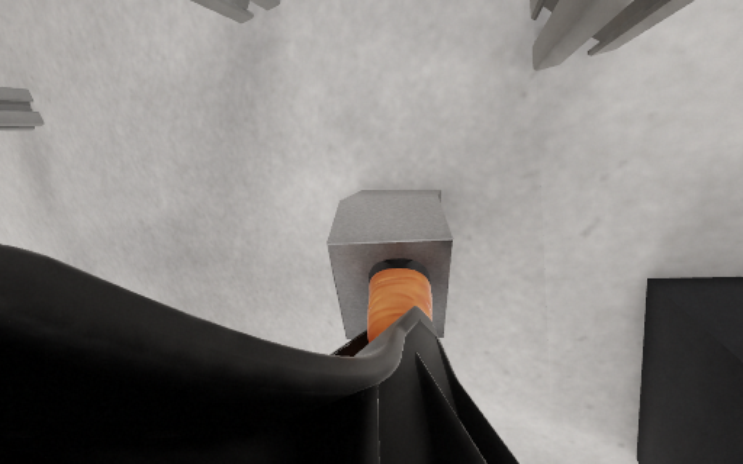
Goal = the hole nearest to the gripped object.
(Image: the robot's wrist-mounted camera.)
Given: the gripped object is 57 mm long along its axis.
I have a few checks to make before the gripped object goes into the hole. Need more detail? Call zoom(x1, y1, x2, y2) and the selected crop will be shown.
zoom(350, 200, 500, 350)
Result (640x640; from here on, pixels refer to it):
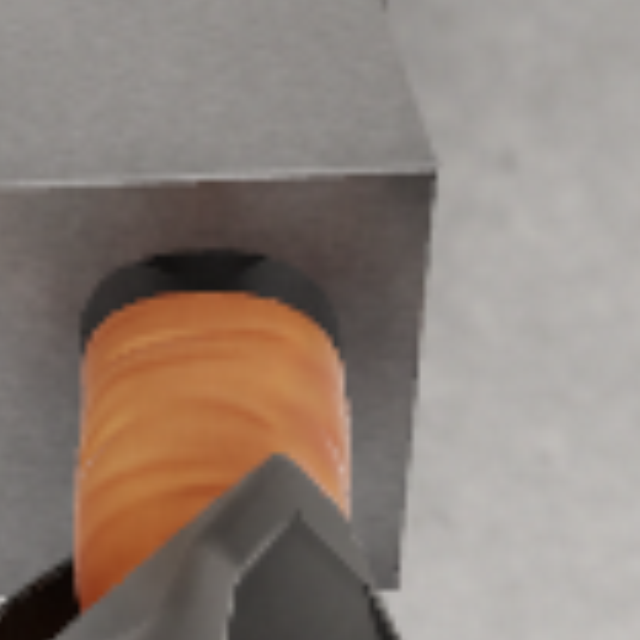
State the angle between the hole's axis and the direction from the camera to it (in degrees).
43.5
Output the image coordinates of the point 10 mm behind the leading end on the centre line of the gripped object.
(209, 447)
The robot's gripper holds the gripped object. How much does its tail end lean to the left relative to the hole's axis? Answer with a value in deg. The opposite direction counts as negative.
2.0
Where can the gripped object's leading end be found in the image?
(209, 386)
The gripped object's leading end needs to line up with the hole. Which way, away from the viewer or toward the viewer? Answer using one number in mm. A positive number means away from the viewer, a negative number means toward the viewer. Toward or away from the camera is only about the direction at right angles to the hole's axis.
-0.1
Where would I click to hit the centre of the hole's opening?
(205, 352)
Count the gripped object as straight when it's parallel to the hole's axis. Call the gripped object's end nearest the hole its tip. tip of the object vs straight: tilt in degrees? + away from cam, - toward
+3.8°
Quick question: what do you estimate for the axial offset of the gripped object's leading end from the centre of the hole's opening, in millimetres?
5.8
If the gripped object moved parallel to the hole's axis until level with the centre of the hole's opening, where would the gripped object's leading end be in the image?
(207, 352)
